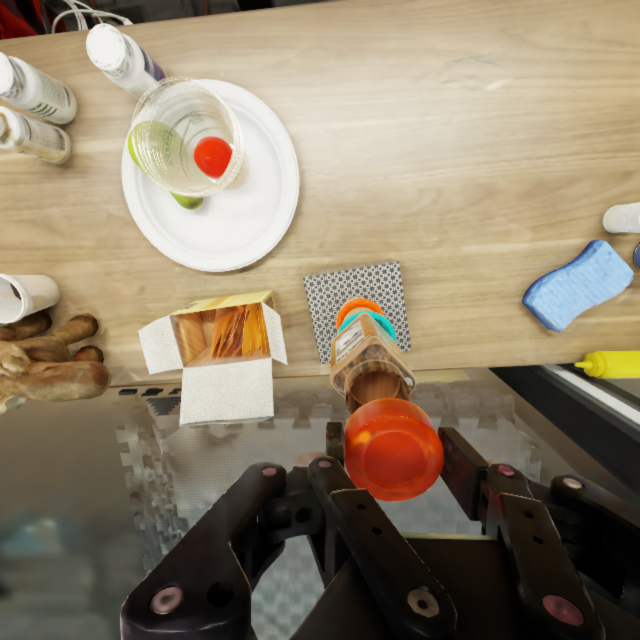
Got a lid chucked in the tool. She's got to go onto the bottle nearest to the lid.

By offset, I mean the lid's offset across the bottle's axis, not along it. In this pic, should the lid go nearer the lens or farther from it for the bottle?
Nearer
